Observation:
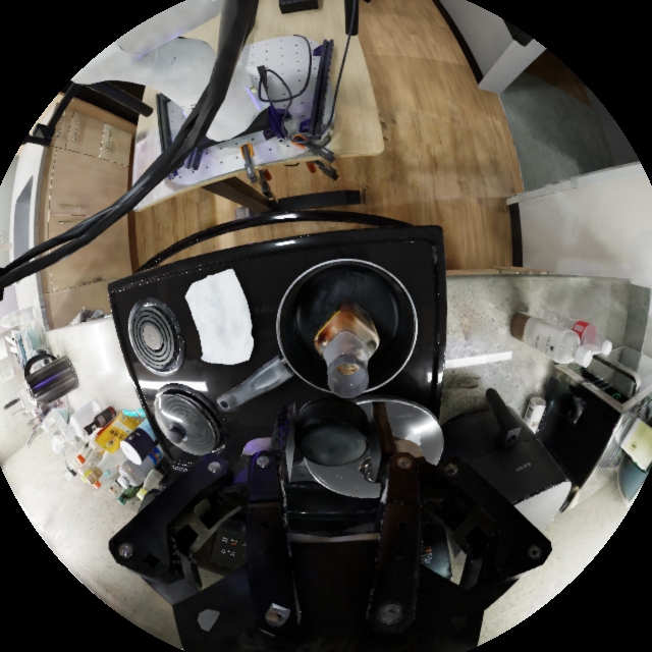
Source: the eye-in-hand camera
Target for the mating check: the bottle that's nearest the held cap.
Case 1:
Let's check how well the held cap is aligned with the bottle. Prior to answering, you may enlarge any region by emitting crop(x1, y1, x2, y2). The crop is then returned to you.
crop(250, 290, 420, 460)
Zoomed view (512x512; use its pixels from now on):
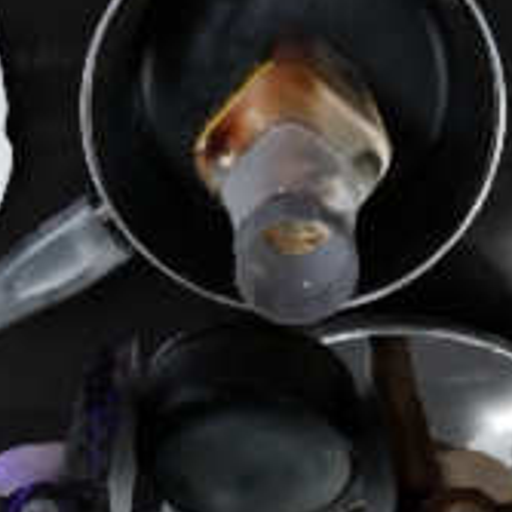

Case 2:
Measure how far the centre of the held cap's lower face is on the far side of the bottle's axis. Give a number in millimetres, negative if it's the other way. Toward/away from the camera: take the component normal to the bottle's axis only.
-9.5

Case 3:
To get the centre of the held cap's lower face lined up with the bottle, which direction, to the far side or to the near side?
far side

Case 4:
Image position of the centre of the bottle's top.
(296, 272)

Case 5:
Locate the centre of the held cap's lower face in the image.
(252, 395)

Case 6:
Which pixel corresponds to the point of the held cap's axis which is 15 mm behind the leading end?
(249, 451)

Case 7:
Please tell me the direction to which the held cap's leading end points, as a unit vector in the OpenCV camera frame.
[0.05, -0.34, 0.94]

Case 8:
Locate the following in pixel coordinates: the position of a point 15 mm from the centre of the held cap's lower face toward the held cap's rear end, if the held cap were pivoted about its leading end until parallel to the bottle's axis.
(247, 447)

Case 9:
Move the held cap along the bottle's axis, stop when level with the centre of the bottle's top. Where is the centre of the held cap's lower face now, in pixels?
(264, 240)
